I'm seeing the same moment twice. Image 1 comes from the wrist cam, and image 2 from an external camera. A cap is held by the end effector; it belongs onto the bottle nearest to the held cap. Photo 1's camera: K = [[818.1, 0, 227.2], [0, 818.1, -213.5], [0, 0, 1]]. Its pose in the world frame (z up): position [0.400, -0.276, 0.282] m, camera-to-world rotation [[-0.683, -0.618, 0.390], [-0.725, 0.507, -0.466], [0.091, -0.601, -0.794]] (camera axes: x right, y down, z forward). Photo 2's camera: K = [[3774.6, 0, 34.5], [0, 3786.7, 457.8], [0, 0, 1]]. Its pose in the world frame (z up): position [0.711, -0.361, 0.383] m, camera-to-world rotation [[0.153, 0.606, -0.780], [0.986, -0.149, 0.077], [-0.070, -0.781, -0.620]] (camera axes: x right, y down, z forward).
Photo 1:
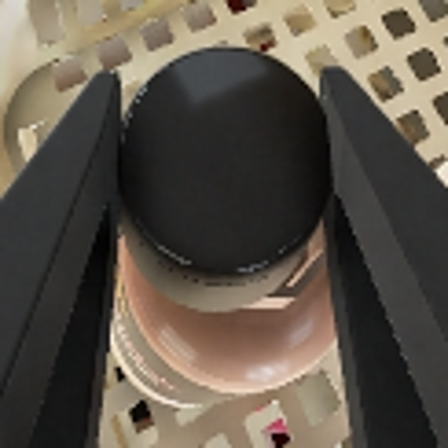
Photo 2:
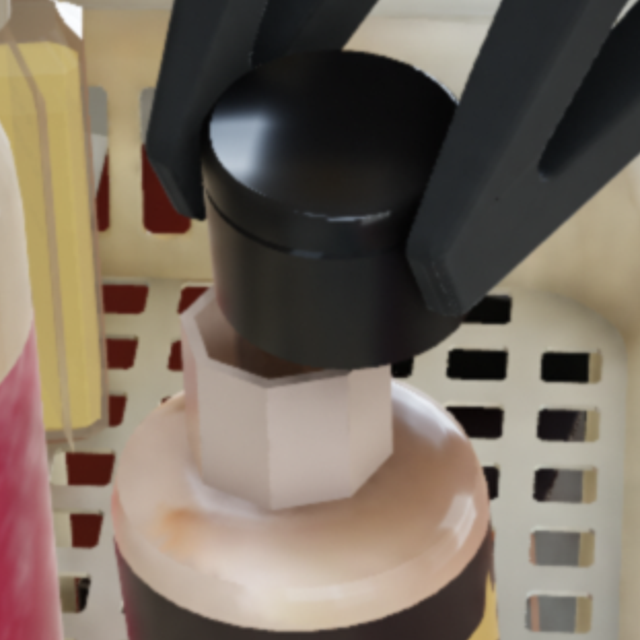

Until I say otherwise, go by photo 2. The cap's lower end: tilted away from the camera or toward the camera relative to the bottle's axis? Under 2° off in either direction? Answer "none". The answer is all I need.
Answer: away
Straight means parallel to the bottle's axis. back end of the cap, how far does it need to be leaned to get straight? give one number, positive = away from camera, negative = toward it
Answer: +6°
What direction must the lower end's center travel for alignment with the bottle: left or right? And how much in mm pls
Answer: left, 6.3 mm
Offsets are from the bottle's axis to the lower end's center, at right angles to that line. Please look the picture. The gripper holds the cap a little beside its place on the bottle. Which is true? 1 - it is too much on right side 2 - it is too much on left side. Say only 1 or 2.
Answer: 1
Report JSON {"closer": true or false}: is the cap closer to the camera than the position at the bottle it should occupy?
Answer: {"closer": true}
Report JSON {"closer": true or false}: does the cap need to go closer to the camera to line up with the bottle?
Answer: {"closer": false}
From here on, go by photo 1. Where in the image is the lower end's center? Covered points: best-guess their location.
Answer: (216, 197)
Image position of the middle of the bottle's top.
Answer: (265, 214)
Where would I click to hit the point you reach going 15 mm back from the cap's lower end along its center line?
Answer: (218, 162)
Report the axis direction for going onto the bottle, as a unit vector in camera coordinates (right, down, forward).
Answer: [-0.09, 0.60, 0.79]
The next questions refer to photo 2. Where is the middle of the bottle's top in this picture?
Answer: (284, 323)
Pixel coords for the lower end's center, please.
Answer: (345, 279)
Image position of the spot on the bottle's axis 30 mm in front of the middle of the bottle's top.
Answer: (275, 76)
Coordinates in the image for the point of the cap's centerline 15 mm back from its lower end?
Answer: (345, 164)
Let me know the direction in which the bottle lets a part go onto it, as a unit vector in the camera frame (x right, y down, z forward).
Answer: [0.07, 0.78, 0.62]
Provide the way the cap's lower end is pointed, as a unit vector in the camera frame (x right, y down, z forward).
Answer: [0.05, 0.72, 0.70]
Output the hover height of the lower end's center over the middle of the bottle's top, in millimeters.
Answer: 8.6 mm
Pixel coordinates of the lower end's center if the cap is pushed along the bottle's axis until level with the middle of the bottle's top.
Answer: (346, 348)
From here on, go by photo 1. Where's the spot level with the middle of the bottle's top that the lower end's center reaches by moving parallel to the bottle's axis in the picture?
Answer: (211, 209)
